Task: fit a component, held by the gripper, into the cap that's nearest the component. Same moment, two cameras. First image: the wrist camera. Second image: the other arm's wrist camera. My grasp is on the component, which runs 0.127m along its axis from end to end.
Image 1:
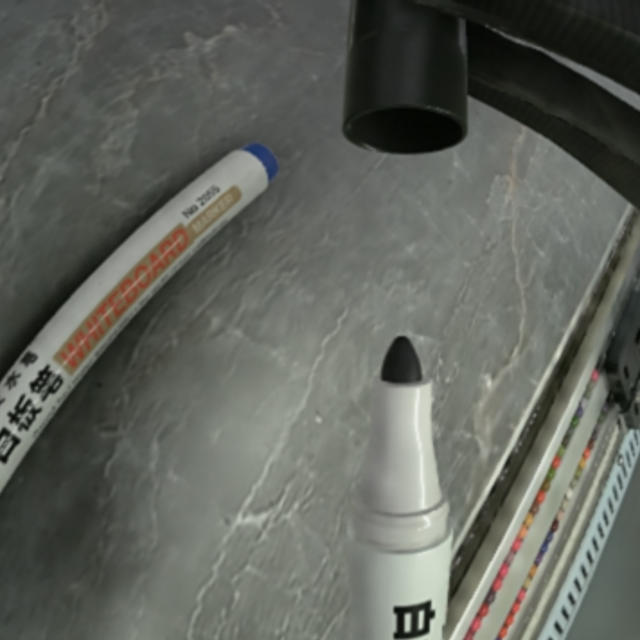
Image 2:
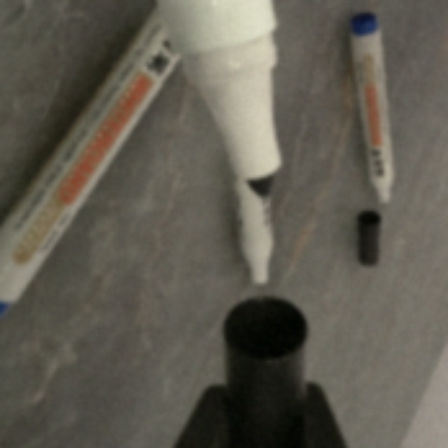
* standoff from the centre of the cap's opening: 24.3 mm
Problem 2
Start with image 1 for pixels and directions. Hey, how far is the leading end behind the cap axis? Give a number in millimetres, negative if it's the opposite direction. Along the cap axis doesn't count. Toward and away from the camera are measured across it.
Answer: 0.0
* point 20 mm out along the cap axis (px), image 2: (265,221)
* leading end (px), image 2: (265,196)
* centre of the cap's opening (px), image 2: (265,326)
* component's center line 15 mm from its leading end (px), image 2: (240,101)
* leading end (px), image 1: (401,335)
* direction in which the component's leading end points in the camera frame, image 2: [0.21, 0.91, 0.36]
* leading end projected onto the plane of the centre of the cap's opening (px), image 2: (265,326)
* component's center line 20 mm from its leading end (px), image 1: (399,497)
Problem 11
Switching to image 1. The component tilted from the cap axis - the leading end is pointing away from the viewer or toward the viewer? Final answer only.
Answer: toward
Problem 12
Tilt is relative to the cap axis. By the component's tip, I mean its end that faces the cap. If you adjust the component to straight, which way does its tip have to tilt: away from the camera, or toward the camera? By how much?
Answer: Away from the camera, 12 degrees
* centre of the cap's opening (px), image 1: (404,132)
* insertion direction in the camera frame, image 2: [0.00, 0.94, 0.35]
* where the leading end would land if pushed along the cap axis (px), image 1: (405,132)
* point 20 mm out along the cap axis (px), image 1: (402,297)
